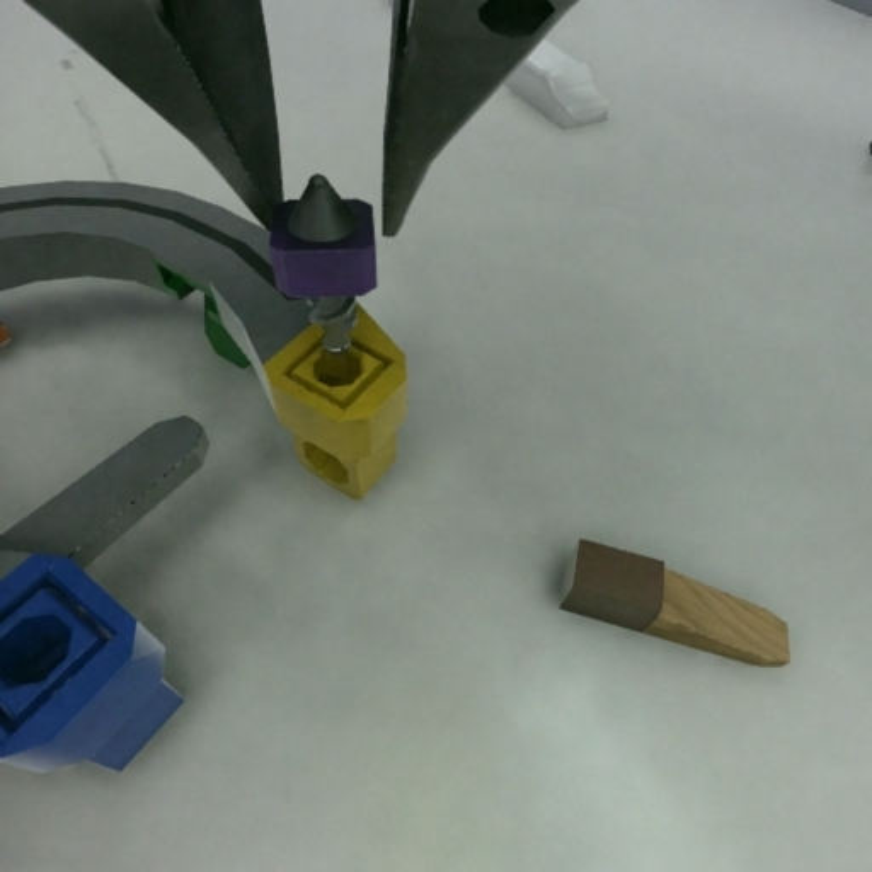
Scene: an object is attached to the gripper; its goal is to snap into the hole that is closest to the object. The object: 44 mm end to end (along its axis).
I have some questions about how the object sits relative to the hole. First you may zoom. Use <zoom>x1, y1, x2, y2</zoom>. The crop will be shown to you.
<zoom>260, 190, 470, 400</zoom>
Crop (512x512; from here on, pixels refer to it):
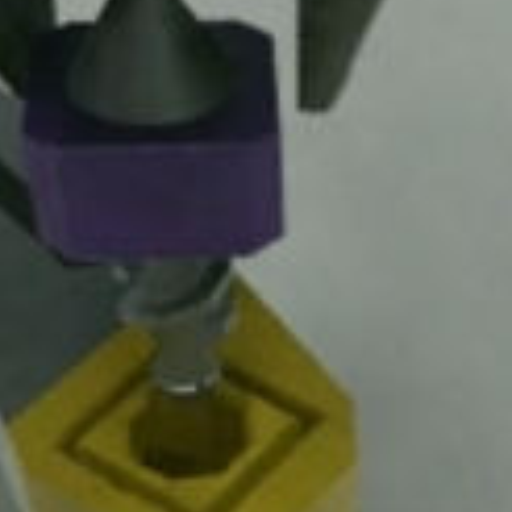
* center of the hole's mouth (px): (187, 429)
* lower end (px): (187, 389)
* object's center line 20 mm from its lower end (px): (168, 222)
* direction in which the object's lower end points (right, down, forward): [-0.04, 0.66, 0.75]
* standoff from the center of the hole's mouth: 1.2 mm
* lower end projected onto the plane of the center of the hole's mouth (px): (188, 398)

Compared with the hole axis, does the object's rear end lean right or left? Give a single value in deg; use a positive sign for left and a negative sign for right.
0.2

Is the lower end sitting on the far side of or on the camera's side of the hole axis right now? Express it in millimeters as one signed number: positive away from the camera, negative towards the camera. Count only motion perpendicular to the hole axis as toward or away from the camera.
4.4

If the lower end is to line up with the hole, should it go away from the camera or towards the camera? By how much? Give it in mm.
4.4 mm towards

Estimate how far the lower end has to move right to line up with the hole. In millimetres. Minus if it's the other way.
-0.4

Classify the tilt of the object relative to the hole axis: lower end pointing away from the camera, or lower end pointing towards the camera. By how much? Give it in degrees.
4.5 deg towards
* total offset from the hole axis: 4.4 mm
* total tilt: 4.5 deg
